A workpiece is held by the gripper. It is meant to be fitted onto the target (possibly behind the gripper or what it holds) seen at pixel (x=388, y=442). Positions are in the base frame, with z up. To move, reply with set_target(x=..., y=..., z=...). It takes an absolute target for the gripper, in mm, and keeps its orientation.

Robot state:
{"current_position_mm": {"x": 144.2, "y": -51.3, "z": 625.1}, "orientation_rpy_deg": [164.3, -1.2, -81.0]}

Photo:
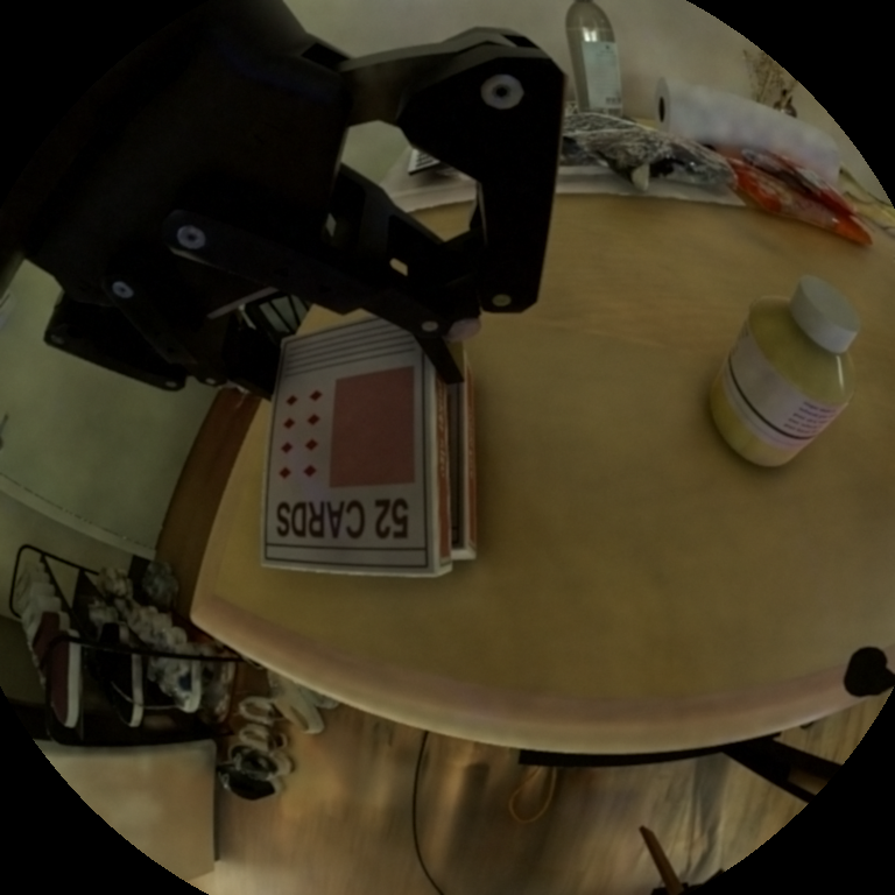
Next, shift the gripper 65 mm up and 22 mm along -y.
set_target(x=144.2, y=-73.3, z=690.1)
